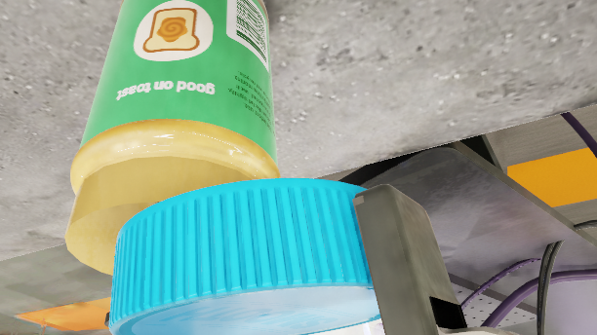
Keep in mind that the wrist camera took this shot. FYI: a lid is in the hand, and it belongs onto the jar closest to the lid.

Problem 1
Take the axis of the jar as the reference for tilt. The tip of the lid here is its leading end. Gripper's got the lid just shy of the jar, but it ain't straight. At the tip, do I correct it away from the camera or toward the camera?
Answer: Away
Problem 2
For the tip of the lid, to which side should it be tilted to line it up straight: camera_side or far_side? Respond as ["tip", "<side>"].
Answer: ["tip", "far_side"]
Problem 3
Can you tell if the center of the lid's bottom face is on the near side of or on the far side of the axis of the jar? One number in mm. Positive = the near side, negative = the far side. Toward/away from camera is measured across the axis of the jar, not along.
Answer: 28
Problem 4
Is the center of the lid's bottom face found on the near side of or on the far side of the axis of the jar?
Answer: near side
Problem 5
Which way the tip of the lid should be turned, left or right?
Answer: It should be turned to the right.
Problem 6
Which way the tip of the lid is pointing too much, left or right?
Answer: It points too much to the left.
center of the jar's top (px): (172, 251)
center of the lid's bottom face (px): (256, 238)
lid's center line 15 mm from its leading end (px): (263, 297)
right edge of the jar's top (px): (274, 253)
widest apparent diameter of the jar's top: 207 px
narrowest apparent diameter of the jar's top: 82 px
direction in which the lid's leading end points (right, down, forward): [-0.10, -0.83, 0.55]
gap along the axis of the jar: 8 mm
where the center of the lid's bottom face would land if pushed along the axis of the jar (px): (256, 212)
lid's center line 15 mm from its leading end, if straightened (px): (258, 296)
